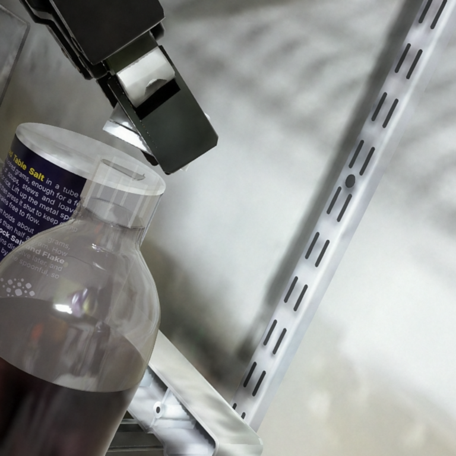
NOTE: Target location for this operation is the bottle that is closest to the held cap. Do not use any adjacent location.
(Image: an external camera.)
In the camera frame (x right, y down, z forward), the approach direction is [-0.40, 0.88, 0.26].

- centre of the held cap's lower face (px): (144, 151)
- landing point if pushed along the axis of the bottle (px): (130, 183)
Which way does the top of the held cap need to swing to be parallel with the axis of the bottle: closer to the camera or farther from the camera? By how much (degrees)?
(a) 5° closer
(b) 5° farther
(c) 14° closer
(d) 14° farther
c
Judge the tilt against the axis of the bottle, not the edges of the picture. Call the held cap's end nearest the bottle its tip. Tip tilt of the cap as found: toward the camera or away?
As found, the tip is tilted 14° toward the camera.
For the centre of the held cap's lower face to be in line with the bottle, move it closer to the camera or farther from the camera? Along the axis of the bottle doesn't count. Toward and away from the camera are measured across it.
farther
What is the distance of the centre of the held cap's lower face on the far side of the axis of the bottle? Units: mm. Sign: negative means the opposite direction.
-17.3
